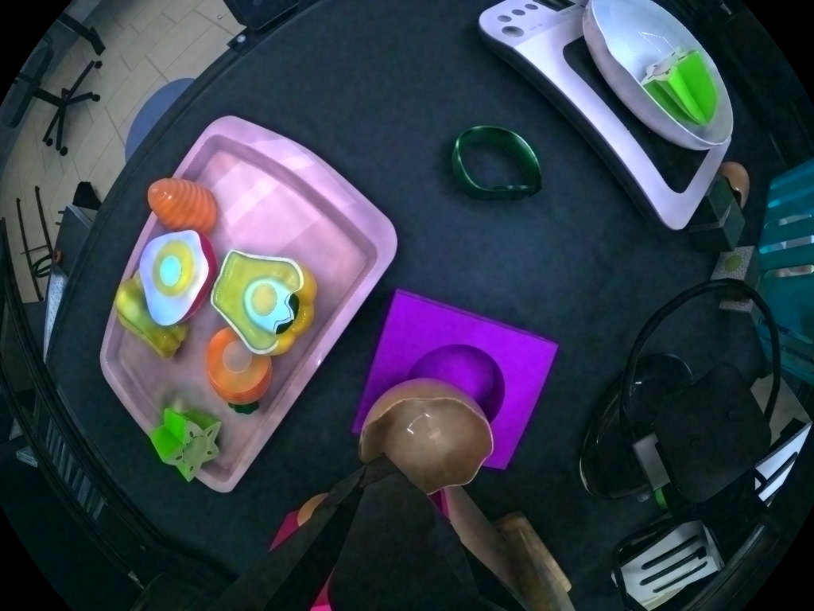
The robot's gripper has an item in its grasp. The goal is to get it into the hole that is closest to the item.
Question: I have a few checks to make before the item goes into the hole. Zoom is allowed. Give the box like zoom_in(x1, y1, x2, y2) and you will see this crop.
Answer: zoom_in(270, 260, 580, 570)
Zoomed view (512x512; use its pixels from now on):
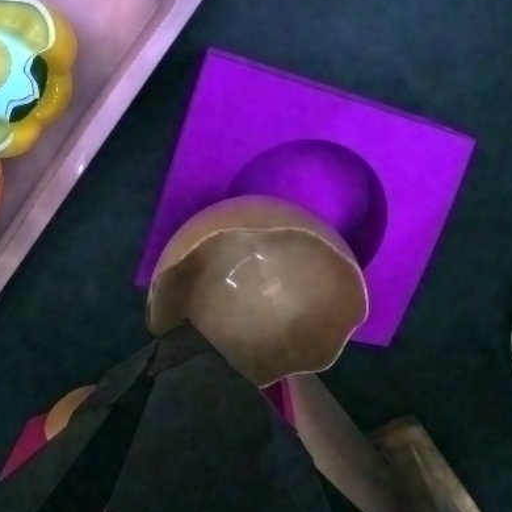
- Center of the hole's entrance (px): (304, 223)
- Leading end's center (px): (250, 237)
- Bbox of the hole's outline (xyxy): [218, 139, 386, 298]
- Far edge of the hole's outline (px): (323, 294)
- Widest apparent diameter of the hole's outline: 171 px
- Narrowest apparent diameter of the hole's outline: 155 px
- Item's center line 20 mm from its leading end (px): (255, 289)
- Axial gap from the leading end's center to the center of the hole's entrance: 5.4 mm
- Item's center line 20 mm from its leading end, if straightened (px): (255, 273)
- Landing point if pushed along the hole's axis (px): (249, 230)

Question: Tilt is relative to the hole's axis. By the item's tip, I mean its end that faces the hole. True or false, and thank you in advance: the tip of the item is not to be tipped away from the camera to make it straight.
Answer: False

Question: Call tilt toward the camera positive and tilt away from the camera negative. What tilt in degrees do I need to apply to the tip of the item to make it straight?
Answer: -11.9°
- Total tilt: 12.2°
